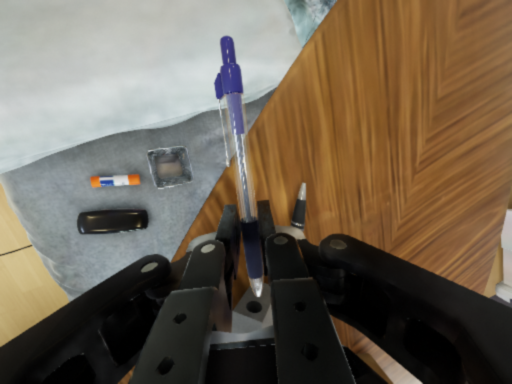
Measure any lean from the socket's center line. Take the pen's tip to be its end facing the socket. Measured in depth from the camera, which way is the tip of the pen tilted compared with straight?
Away from the camera
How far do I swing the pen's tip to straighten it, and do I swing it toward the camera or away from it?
10°, toward the camera
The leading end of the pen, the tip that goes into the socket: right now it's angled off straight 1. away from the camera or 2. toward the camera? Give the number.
1
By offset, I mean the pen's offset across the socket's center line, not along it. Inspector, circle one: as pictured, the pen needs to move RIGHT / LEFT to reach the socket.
Left
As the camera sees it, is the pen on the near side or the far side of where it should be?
the near side
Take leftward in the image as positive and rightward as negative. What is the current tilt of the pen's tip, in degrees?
-10°
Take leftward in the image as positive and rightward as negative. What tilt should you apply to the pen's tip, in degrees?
10°
